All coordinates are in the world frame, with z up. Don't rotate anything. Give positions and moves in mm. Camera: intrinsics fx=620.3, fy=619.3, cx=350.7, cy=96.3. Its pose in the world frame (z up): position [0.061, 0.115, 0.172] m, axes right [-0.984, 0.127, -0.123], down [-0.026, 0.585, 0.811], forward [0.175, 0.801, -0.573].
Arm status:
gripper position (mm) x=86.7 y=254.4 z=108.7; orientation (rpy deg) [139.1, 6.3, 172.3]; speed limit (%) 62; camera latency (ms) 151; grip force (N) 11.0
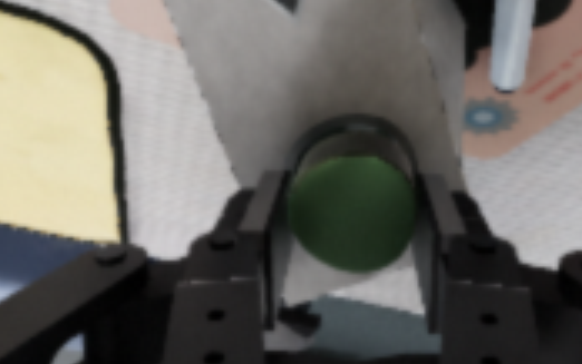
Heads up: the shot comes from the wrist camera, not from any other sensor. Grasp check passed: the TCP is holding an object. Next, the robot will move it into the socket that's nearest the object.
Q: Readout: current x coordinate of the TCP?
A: 86.7
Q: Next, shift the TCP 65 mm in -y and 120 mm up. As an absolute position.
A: x=86.7 y=189.4 z=228.7
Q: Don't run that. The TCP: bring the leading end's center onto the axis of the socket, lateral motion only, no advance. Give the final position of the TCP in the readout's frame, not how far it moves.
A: x=87.2 y=255.6 z=109.9
